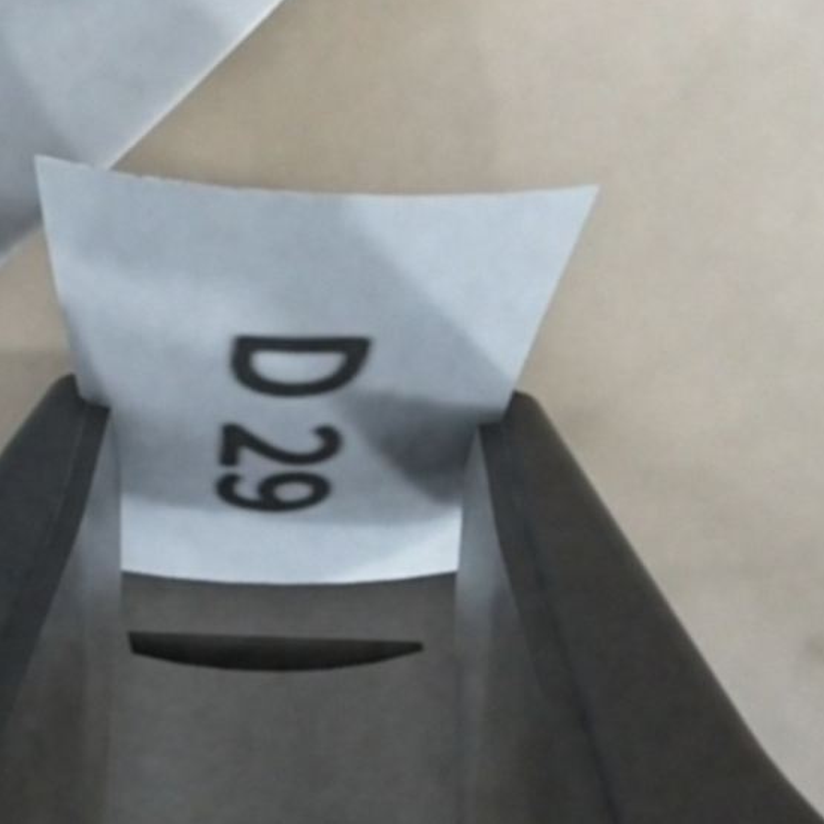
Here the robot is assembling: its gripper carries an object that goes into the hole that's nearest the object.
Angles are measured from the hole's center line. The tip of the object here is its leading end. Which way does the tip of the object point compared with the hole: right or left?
Left
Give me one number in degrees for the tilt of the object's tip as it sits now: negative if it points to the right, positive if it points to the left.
+4.3°
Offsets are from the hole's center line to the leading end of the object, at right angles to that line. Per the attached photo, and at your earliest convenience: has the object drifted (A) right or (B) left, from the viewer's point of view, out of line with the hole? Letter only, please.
A
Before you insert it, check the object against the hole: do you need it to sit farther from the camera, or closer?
Farther
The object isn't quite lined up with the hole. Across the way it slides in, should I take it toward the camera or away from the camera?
away
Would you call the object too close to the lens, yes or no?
Yes
